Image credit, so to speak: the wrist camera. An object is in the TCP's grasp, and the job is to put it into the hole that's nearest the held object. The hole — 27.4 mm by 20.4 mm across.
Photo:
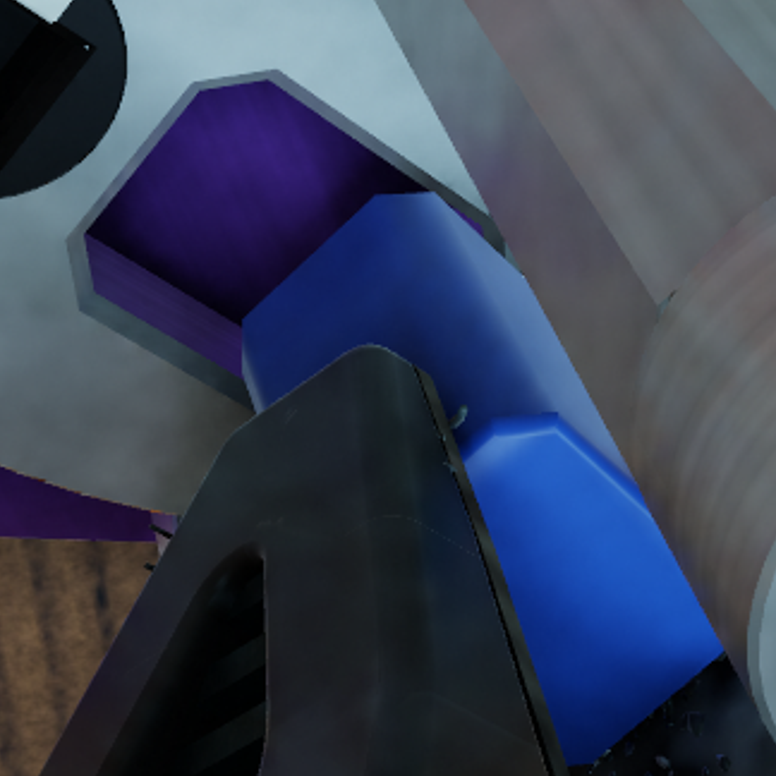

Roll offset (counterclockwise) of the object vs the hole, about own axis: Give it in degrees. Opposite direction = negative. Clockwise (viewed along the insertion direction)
-8

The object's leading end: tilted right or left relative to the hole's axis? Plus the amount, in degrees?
left, 1 degree

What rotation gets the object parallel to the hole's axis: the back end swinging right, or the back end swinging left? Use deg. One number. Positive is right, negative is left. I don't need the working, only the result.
-1

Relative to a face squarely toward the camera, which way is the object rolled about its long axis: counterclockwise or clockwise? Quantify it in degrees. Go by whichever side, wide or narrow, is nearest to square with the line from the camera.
counterclockwise, 19 degrees

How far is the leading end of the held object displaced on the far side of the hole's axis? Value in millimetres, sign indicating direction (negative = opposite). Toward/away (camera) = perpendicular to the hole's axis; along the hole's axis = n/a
+9.2

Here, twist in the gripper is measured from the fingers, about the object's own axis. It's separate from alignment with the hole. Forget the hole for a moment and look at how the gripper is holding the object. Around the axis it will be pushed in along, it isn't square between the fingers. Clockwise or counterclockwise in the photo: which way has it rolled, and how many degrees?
clockwise, 8 degrees

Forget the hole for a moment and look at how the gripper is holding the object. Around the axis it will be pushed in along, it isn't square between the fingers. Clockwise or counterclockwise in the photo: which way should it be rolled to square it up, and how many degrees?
counterclockwise, 8 degrees

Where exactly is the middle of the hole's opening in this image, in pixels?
(294, 267)

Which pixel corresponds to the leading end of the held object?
(424, 355)

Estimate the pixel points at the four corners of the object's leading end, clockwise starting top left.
(210, 340), (403, 159), (623, 369), (443, 529)

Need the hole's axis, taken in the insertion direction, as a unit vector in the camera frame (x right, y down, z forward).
[-0.25, -0.53, 0.81]

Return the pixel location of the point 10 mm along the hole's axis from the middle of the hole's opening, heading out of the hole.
(320, 337)

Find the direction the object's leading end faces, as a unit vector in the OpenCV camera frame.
[-0.27, -0.51, 0.82]

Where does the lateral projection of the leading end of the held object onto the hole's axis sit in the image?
(302, 288)

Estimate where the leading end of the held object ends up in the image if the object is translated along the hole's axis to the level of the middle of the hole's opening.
(415, 333)
